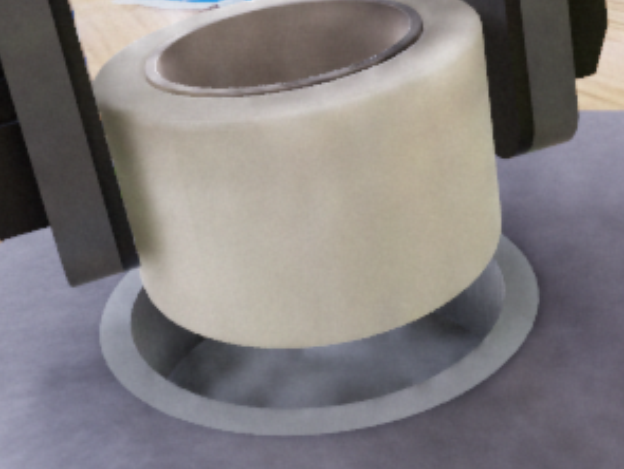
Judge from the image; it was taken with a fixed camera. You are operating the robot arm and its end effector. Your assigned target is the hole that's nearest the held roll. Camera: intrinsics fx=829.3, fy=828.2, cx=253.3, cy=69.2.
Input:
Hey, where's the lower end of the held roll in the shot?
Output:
x=316, y=233
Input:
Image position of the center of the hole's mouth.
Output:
x=313, y=286
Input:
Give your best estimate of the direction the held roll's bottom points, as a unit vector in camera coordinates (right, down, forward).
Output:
[0.18, 0.93, 0.32]
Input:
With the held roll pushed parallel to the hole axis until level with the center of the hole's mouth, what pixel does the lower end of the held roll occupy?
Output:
x=322, y=278
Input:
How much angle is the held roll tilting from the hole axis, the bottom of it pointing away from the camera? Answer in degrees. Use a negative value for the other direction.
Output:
4
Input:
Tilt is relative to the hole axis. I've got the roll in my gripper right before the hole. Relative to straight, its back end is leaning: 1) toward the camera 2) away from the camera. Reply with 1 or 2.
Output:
1
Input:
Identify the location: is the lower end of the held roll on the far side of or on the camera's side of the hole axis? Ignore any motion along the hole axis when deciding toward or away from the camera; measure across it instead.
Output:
Far side
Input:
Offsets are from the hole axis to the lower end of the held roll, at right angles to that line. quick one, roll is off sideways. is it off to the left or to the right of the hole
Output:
to the right
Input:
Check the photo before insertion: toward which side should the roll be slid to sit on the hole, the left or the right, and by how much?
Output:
The left, 1.2 mm
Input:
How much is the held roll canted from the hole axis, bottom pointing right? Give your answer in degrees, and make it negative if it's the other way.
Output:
3
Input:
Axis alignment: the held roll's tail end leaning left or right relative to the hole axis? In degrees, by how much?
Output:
3° left
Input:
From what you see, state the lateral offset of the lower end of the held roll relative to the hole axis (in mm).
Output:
1.9
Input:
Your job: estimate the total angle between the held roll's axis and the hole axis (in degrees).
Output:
5
